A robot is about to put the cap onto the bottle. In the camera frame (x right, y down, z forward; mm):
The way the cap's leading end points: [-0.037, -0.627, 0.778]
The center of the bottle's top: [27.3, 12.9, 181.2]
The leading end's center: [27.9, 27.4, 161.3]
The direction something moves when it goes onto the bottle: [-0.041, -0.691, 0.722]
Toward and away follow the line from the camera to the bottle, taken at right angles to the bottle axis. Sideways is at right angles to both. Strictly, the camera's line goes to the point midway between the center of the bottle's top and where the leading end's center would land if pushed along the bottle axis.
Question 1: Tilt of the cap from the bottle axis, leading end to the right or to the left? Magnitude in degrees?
Left, 1 deg
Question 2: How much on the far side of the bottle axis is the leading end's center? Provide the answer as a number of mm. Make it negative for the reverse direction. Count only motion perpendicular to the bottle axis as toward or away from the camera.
-3.2
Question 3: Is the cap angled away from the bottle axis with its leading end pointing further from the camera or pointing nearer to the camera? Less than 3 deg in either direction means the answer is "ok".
Further
